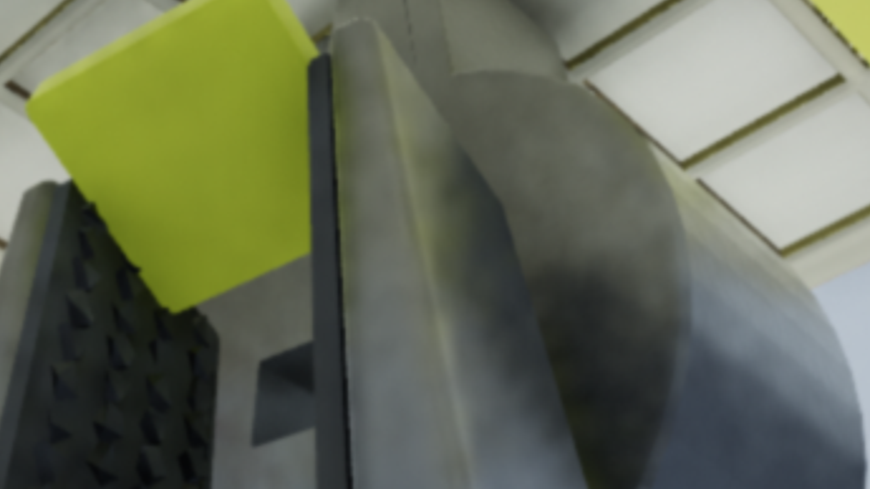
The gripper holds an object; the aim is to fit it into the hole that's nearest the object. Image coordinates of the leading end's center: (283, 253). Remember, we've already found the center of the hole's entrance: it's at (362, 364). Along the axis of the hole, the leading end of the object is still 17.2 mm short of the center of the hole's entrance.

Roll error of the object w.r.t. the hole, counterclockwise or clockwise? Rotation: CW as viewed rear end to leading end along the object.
Counterclockwise
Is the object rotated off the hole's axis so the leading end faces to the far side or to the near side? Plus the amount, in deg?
10° to the near side
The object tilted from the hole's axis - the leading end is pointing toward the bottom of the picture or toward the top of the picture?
Down
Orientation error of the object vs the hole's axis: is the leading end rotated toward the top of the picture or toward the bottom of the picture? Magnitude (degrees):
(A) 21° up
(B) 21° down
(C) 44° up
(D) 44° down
B
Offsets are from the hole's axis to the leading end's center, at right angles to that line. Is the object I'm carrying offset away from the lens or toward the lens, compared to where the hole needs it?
It's offset toward the lens.
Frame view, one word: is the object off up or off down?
up
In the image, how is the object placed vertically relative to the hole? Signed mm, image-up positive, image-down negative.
+4.9 mm
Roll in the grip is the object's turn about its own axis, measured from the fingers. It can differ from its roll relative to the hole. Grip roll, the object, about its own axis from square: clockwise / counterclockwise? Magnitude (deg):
1° counterclockwise
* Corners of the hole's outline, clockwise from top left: (259, 361), (484, 272), (487, 369), (250, 449)
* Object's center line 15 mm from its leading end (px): (198, 124)
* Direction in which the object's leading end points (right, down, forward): [0.53, 0.81, 0.24]
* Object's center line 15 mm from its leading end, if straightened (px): (166, 175)
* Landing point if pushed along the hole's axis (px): (402, 332)
